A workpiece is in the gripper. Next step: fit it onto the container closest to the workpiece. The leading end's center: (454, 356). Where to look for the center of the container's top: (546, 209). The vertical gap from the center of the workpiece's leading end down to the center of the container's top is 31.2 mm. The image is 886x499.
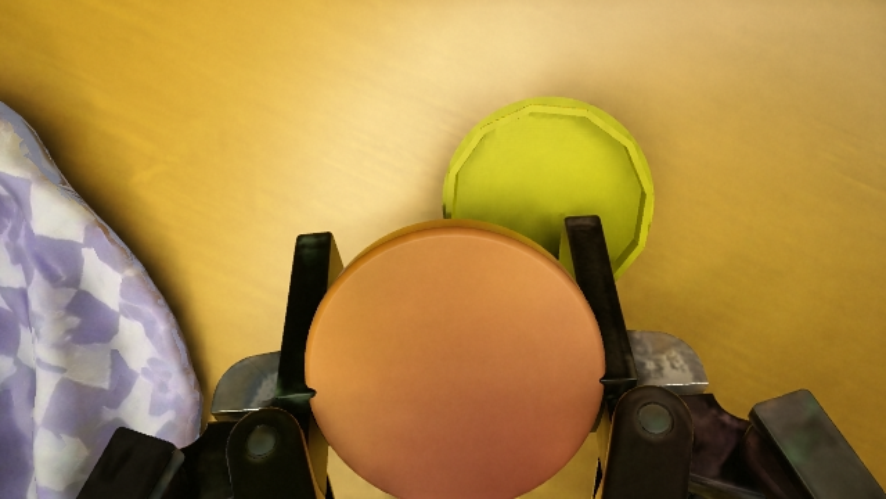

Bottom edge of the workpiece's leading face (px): (454, 482)
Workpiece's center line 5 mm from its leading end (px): (454, 367)
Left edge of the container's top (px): (444, 207)
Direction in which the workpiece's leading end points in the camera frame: [0.04, -0.22, 0.97]
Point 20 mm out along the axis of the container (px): (548, 228)
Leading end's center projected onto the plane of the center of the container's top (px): (470, 302)
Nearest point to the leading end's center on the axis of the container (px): (549, 241)
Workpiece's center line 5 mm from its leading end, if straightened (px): (451, 367)
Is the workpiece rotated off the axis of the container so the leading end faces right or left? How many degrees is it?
Left, 5 degrees
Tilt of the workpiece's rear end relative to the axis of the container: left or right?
Right
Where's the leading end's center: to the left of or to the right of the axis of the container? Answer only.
Left
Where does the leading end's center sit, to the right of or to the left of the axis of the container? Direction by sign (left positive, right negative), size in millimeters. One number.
16.1
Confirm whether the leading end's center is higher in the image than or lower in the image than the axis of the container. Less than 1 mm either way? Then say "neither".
Lower
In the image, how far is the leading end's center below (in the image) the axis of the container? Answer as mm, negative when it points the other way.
21.5
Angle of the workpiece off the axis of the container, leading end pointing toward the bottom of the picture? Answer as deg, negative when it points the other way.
1
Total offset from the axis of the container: 26.9 mm
